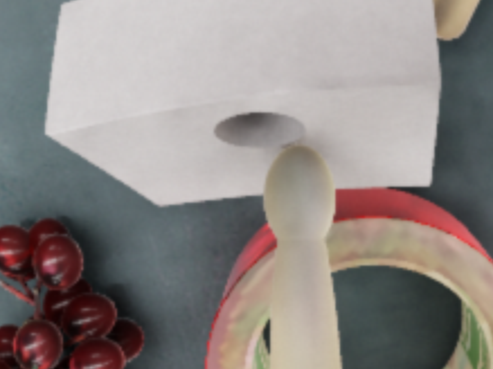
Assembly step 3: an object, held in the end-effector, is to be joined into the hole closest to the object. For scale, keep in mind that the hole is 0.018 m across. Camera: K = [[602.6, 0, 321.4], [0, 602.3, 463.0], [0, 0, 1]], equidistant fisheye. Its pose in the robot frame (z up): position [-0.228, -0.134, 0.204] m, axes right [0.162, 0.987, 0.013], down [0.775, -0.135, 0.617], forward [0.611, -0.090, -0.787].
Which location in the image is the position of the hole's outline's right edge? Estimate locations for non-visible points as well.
[305, 130]
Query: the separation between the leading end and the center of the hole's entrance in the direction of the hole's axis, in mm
0.4
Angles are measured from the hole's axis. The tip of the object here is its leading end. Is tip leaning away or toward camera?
toward
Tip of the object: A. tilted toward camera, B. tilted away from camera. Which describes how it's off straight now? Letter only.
A
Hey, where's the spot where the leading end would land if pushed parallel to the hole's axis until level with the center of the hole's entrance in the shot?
[297, 143]
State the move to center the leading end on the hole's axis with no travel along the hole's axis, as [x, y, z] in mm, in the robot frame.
[-4.7, -6.7, 6.4]
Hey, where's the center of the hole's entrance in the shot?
[259, 131]
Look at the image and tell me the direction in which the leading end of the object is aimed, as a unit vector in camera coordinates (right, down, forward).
[-0.03, -0.96, -0.29]
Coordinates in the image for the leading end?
[297, 144]
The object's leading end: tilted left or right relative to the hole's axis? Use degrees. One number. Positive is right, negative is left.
-1
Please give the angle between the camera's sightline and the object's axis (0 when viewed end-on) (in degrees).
76
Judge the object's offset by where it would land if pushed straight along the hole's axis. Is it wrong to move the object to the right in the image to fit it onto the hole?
Yes
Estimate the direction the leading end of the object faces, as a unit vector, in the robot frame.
[-0.92, 0.13, -0.36]
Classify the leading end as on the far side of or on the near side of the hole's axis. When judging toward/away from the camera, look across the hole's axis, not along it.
far side
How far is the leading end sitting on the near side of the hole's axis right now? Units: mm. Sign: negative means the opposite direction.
-6.9
